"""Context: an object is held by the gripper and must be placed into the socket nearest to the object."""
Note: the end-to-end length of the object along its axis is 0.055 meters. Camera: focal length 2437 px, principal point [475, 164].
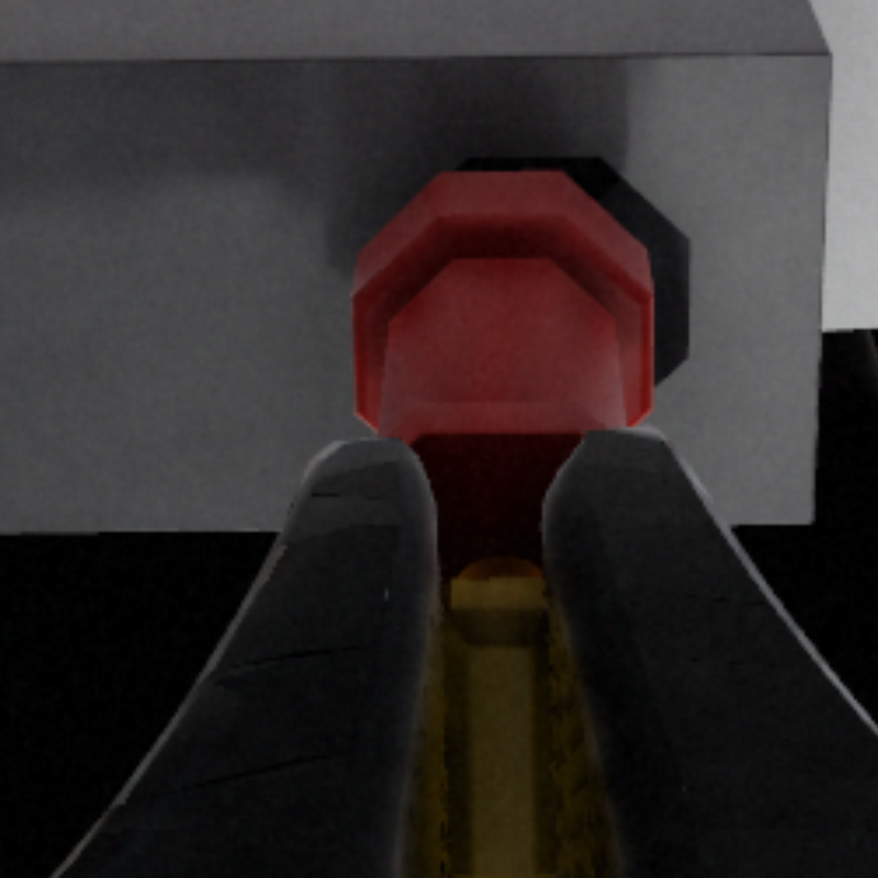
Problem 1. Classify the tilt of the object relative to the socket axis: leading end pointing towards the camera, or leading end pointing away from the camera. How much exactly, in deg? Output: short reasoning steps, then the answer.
Leading end at [503, 300]
50 mm back along its center line: [501, 707]
If it were straight, that would be at [512, 740]
The difference has a component of 32.5 px towards the camera
At about 17.9 px/mm, that's 32.5 / 17.9 = 1.8 mm
Its rear end leans asin(1.8 / 50) = 2° that way, so its leading end points away from the camera
So: Away, 2°
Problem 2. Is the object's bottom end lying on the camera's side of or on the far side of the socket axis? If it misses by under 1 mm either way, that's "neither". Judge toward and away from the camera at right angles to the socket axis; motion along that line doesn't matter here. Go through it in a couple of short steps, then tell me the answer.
Leading end at [503, 300], socket at [534, 301]
Gap along the axis ≈ 6.0 mm
Pushed straight in, it lands at [502, 264]
Its miss has a component of 38.1 px towards the camera
Scale that way ≈ 13.23 px/mm
Offset = 38.1 / 13.23 = 2.9 mm
So: Camera's side
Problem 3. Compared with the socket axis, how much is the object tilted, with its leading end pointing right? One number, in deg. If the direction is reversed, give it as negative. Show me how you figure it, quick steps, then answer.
Leading end at [503, 300]
50 mm back along its center line: [501, 707]
If it were straight, that would be at [512, 740]
The difference has a component of 9.7 px left
At about 21.13 px/mm, that's 9.7 / 21.13 = 0.5 mm
Its rear end leans asin(0.5 / 50) = 1° that way, so its leading end points right
So: 1
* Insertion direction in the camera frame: [0.00, -0.37, 0.93]
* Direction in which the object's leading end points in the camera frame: [0.01, -0.33, 0.94]
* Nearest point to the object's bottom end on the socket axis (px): [536, 338]
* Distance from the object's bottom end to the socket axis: 3.6 mm
